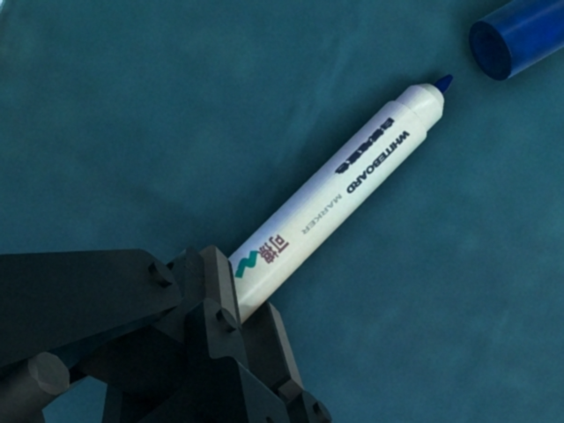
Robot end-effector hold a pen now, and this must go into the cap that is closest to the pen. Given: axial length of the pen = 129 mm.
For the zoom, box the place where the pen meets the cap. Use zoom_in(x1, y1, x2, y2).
zoom_in(364, 0, 564, 200)
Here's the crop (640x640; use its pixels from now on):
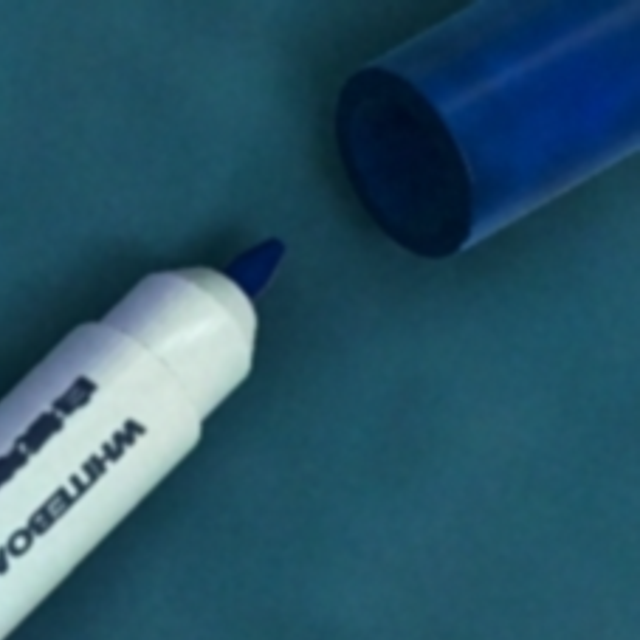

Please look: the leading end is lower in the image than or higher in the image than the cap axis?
Lower

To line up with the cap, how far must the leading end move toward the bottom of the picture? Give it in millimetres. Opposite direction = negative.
-0.7

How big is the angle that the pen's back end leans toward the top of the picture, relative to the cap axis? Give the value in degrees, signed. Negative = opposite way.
-14

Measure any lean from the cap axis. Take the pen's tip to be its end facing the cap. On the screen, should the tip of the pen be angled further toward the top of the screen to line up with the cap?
No

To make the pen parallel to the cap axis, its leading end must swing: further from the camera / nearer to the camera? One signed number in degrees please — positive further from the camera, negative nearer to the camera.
-7

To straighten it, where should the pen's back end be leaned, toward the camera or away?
It should be leaned away from the camera.

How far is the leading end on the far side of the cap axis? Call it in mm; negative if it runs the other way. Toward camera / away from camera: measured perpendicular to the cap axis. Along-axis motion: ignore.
+4.9

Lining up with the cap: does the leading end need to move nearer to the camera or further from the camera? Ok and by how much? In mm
Nearer, 4.9 mm
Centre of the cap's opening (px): (399, 166)
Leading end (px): (277, 245)
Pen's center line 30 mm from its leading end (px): (63, 457)
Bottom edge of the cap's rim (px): (434, 232)
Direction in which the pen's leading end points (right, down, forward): [0.71, -0.69, 0.15]
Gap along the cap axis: 11.4 mm
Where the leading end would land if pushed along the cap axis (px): (378, 187)
